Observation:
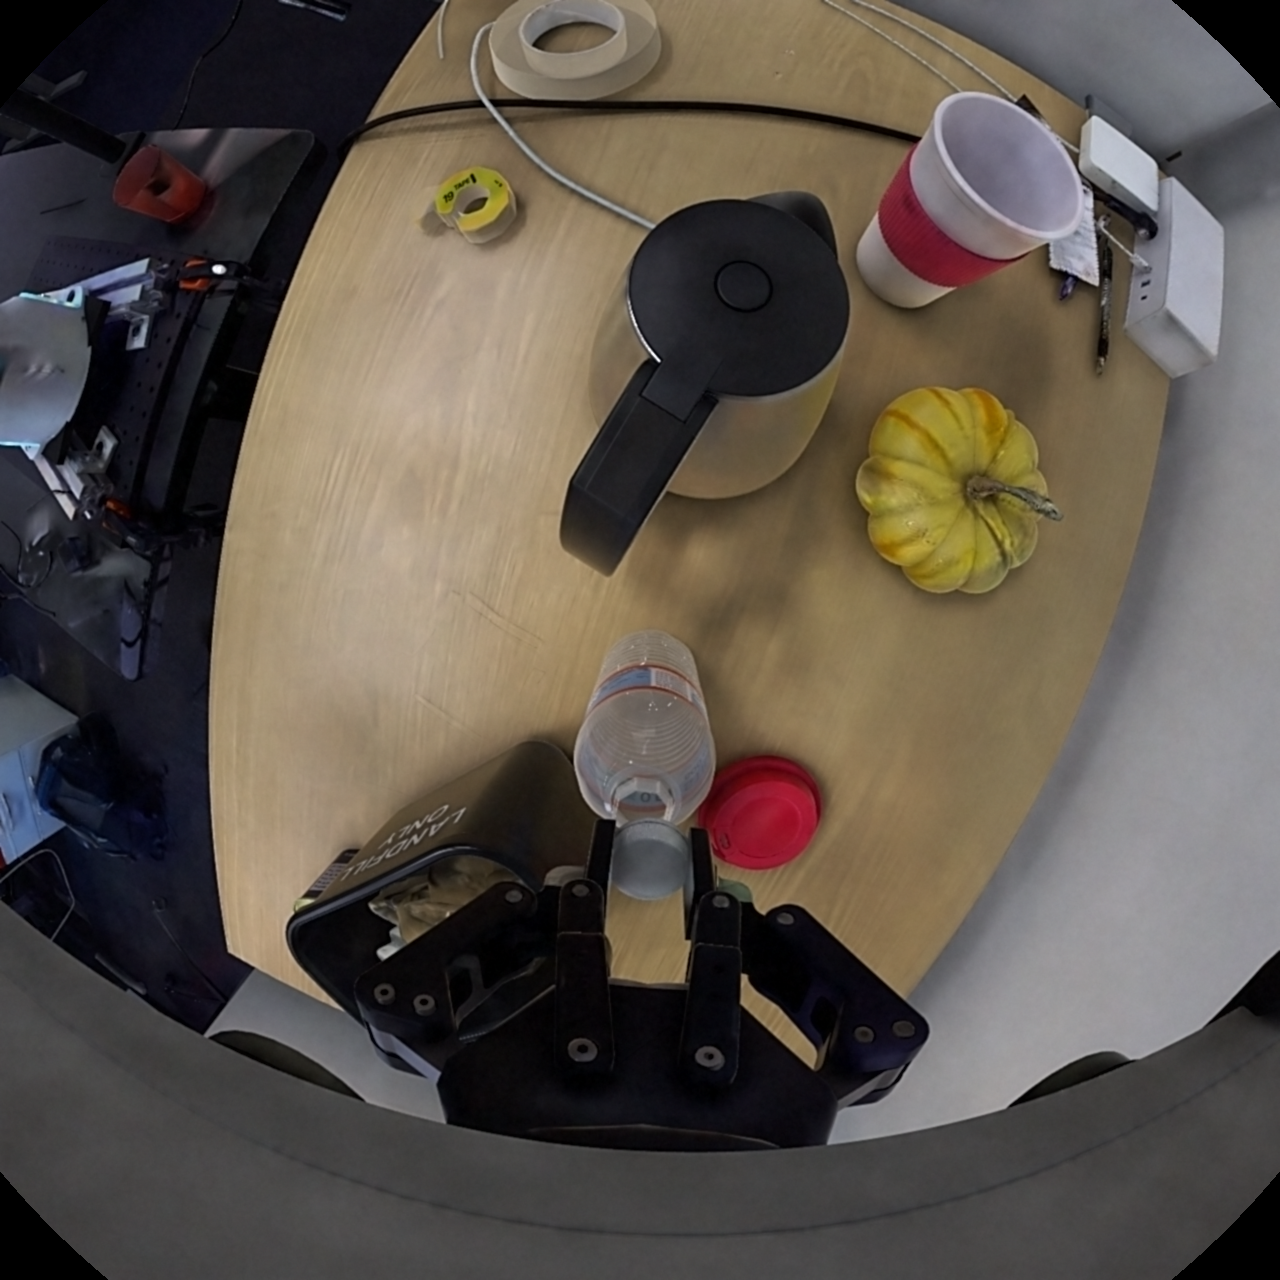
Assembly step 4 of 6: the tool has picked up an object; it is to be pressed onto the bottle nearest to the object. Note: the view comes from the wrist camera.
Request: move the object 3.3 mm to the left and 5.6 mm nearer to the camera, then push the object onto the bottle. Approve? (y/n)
Yes. It's already straight, so go ahead.

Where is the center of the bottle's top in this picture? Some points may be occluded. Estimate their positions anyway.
(641, 814)

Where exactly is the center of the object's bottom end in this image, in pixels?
(649, 850)

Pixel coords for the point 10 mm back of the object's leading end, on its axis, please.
(648, 867)

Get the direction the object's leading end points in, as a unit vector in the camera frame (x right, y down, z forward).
[0.04, -0.25, 0.97]

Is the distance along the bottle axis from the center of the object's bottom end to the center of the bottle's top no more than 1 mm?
no

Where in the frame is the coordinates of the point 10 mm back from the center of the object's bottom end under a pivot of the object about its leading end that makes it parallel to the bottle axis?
(649, 866)

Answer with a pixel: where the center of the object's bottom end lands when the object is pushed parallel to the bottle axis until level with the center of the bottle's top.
(650, 826)
